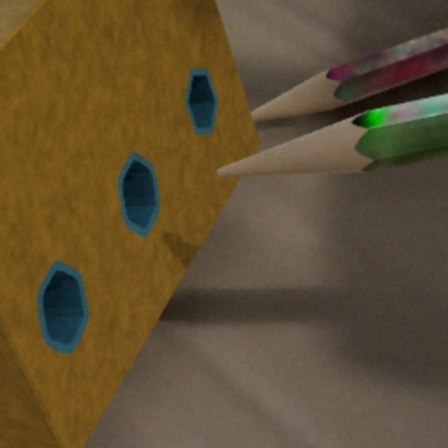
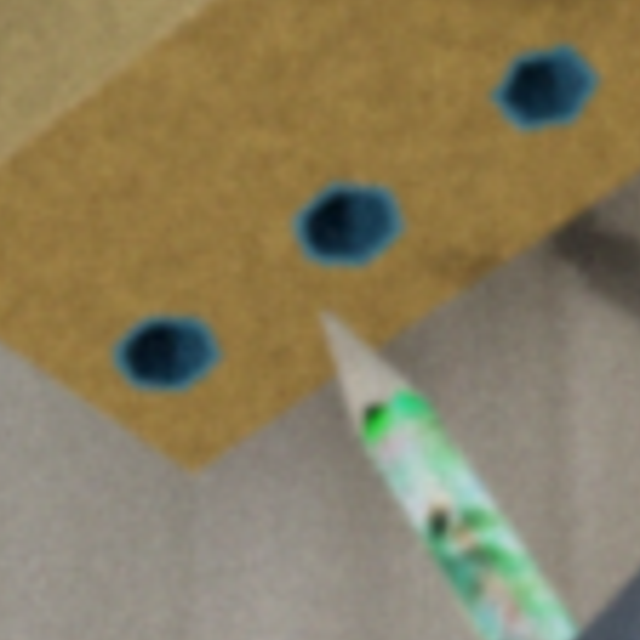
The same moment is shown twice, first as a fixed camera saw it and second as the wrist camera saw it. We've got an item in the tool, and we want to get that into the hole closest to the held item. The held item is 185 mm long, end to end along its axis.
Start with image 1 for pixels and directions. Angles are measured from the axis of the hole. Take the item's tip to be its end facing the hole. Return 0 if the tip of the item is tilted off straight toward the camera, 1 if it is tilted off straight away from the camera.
0
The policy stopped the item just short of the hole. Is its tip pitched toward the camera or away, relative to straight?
Its tip is pitched toward the camera.
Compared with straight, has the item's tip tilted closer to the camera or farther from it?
Closer to the camera.
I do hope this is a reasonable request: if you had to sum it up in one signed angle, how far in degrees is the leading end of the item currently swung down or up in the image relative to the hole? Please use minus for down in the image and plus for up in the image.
-7°
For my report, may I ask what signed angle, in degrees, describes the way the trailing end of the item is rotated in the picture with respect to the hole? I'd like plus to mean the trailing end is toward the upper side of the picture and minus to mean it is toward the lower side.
+7°
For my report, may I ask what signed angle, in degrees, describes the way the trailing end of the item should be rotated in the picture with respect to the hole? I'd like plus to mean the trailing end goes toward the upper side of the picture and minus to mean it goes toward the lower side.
-7°
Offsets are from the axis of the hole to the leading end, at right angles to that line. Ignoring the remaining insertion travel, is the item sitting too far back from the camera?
No.
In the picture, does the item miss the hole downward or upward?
It misses upward in the picture.
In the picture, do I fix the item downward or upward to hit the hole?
Fix it downward in the picture.
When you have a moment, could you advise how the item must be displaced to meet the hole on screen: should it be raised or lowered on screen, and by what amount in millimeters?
Lowered, 2 mm
